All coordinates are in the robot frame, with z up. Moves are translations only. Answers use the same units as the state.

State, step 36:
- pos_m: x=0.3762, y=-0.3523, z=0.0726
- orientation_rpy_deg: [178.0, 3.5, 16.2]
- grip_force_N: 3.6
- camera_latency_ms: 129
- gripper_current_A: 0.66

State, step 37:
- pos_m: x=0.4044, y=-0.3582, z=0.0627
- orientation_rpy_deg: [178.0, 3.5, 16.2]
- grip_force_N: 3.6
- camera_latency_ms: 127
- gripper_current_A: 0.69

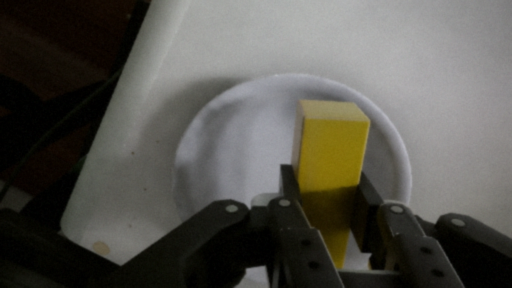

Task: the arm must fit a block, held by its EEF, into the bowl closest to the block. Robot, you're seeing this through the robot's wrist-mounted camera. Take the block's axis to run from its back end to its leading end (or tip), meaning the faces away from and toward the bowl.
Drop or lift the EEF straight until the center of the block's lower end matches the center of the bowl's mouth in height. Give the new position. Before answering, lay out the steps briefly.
Now at x=0.4044, y=-0.3582, z=0.0627
Move by x=0.0000, y=0.0000, z=-0.0199
x: 0.4044 + 0.0000 = 0.4044
y: -0.3582 + 0.0000 = -0.3582
z: 0.0627 - 0.0199 = 0.0428
Final answer: x=0.4044, y=-0.3582, z=0.0428
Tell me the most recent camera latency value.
127 ms
